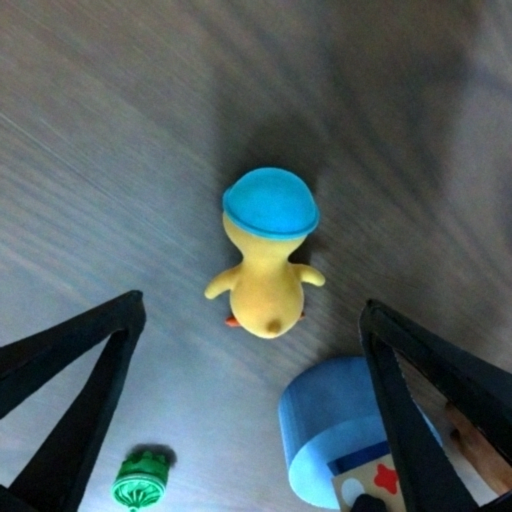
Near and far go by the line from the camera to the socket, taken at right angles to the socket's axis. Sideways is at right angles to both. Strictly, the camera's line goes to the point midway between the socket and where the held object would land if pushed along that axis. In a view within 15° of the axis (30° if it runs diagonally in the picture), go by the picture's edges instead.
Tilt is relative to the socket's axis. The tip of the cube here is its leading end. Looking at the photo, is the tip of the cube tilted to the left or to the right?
To the left.
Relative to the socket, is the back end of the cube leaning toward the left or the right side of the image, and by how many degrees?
Toward the right side, 3 degrees
